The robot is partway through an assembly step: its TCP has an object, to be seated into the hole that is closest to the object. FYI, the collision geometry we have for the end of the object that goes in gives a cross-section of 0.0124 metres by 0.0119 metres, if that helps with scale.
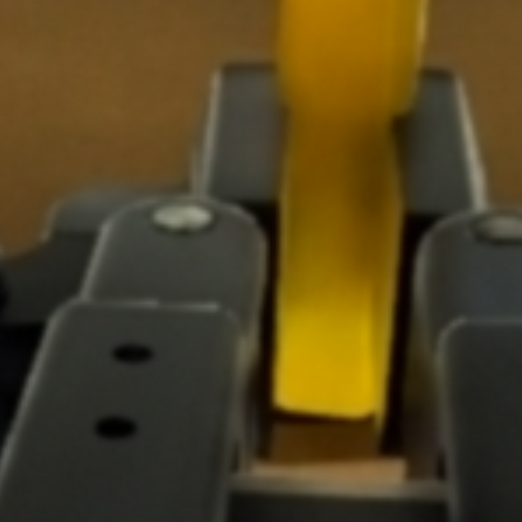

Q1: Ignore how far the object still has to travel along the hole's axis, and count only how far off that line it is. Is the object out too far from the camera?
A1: No
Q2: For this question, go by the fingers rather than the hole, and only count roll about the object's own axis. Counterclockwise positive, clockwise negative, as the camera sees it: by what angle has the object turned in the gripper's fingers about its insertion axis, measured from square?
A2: -5°
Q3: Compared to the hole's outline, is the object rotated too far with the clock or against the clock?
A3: with
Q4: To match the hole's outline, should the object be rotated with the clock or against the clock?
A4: against
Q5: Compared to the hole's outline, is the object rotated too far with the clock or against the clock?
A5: with
